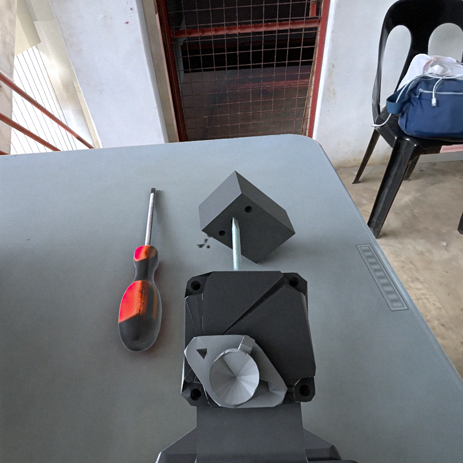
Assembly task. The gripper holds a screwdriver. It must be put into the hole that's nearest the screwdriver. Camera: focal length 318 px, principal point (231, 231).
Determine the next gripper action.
Tilt the screwdriver's tail end 8 degrees to the right and 9 degrees nearer to the camera, pivoting on its leading end. Shift the screwdriver 0.9 mm to the left and 4.8 mm further from the camera. Then guide it straight in.

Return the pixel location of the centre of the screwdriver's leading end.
(235, 218)

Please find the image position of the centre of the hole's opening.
(234, 221)

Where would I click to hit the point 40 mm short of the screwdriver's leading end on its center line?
(237, 259)

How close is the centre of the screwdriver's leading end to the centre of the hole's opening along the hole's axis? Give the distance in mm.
2.2 mm

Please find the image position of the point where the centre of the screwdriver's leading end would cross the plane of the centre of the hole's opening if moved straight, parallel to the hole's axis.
(234, 216)

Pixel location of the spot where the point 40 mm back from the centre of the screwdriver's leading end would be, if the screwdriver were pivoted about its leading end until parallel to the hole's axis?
(243, 252)

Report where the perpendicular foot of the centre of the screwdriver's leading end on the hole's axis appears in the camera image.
(235, 223)
